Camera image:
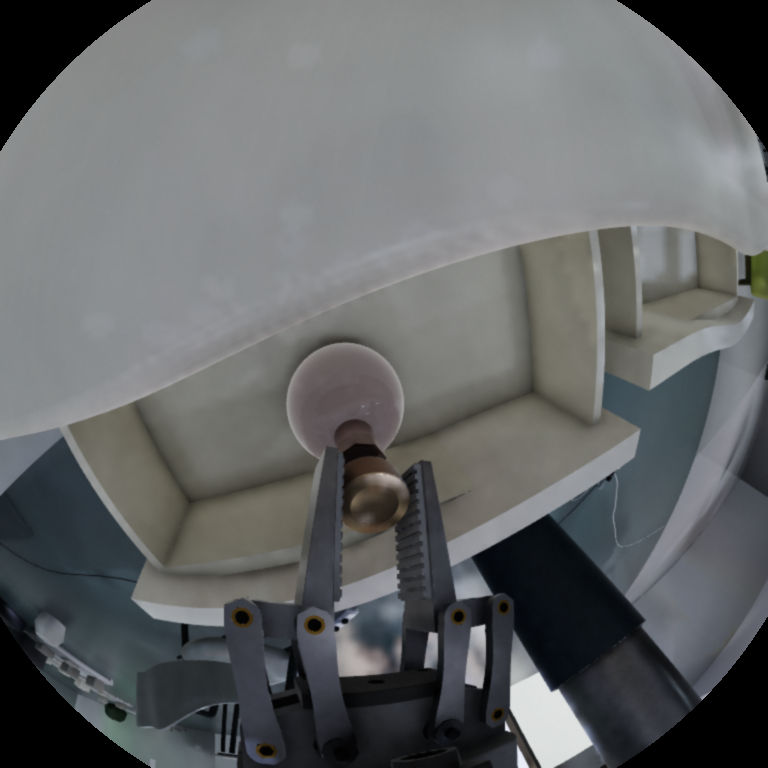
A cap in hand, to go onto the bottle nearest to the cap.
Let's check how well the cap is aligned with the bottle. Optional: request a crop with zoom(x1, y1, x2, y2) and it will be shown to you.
zoom(300, 450, 420, 570)
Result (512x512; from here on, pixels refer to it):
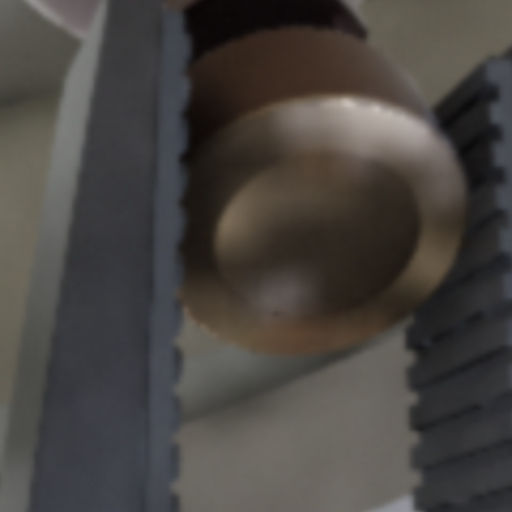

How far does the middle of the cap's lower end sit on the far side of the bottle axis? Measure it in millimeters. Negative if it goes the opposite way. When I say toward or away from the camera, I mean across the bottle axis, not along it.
-0.5

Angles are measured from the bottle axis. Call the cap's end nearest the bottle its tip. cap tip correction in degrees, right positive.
3

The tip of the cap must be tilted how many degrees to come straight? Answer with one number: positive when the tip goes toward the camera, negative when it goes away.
+5°
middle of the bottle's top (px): x=263, y=60
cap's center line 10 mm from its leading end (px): x=306, y=210
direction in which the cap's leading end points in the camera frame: [-0.24, -0.23, 0.94]
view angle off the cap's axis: 34 degrees
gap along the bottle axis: 17.7 mm
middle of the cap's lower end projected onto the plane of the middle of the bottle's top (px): x=258, y=58
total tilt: 5 degrees
